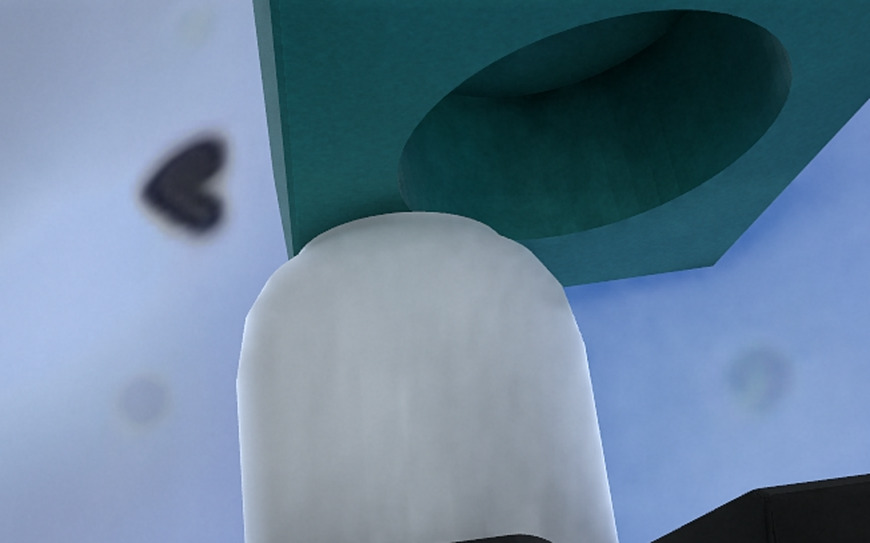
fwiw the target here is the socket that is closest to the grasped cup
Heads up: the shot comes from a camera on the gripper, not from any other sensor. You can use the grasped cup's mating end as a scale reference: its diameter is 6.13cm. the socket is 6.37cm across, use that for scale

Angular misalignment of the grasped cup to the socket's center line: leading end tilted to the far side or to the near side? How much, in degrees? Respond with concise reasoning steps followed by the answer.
Leading end at [401, 260]
30 mm back along its center line: [419, 418]
If it were straight, that would be at [433, 415]
The difference has a component of 0.6 px to the near side
At about 1.56 px/mm, that's 0.6 / 1.56 = 0.4 mm
Its tail end leans asin(0.4 / 30) = 1° that way, so its leading end points to the far side
So: 1° to the far side
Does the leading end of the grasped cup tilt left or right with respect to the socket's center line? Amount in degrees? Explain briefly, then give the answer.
Leading end at [401, 260]
30 mm back along its center line: [419, 418]
If it were straight, that would be at [433, 415]
The difference has a component of 14.6 px left
At about 5.64 px/mm, that's 14.6 / 5.64 = 2.6 mm
Its tail end leans asin(2.6 / 30) = 5° that way, so its leading end points right
So: 5° right
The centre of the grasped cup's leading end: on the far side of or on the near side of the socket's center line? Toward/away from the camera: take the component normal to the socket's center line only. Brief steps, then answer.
Leading end at [401, 260], socket at [591, 147]
Gap along the axis ≈ 2.6 mm
Pushed straight in, it lands at [398, 247]
Its miss has a component of 49.8 px to the far side
Scale that way ≈ 2.64 px/mm
Offset = 49.8 / 2.64 = 18.9 mm
So: Far side
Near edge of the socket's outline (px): [593, 21]
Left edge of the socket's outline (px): [401, 196]
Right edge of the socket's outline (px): [787, 97]
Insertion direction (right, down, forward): [-0.21, -0.95, 0.22]
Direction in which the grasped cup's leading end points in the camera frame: [-0.13, -0.97, 0.23]
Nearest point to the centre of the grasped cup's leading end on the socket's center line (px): [595, 161]
